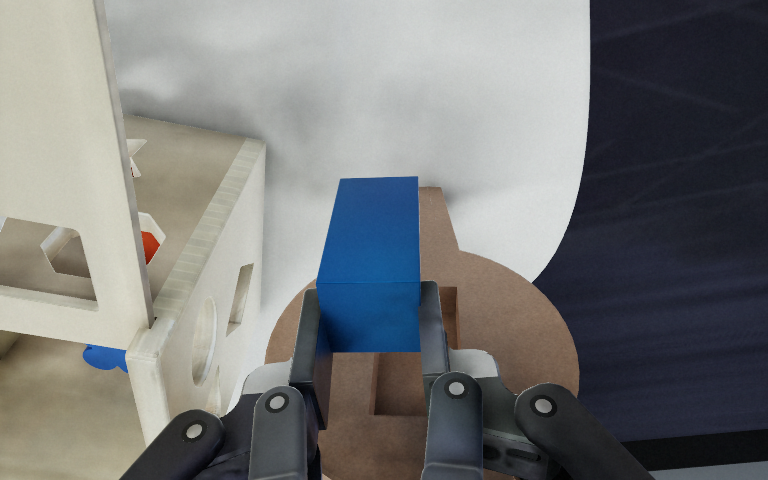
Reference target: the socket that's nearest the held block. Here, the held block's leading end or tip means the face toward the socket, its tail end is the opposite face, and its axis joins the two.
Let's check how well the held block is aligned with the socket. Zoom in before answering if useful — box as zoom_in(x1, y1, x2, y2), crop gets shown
zoom_in(180, 150, 510, 480)
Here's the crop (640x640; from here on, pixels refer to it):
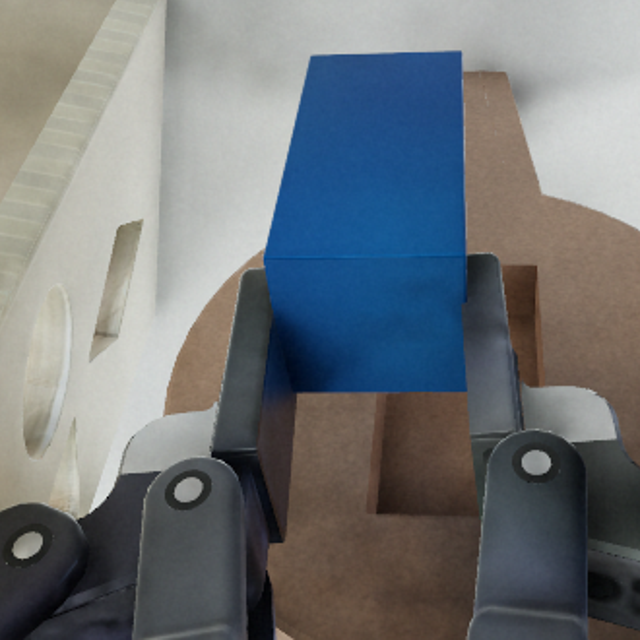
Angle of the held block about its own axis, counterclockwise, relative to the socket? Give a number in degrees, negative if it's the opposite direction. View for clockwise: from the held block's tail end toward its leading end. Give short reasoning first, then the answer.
Across its leading end, its midline runs from [308, 271] to [466, 269]
Matched to the socket, that would run from [308, 270] to [466, 270]
So it's rolled about 1° counterclockwise
Final answer: 1
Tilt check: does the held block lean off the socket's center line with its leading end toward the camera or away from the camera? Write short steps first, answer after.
If it were straight, the held block would be seen about 45° from end-on
It's seen about 48° from end-on
Its tail end leans 48 - 45 = 3° away from the camera, so its leading end points toward the camera
Final answer: toward
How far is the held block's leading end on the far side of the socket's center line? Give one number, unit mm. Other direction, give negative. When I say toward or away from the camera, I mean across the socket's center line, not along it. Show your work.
Leading end at [387, 270], socket at [461, 374]
Gap along the axis ≈ 28.3 mm
Pushed straight in, it lands at [396, 369]
Its miss has a component of 8.5 px away from the camera
Scale that way ≈ 3.94 px/mm
Offset = 8.5 / 3.94 = 2.2 mm
Final answer: 2.2
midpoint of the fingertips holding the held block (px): [375, 301]
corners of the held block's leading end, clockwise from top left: [325, 176], [465, 173], [469, 394], [287, 394]
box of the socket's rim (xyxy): [365, 264, 554, 518]
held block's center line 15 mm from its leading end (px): [381, 206]
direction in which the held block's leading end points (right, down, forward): [0.06, 0.80, 0.59]
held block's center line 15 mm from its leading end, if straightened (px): [381, 208]
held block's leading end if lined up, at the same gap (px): [458, 274]
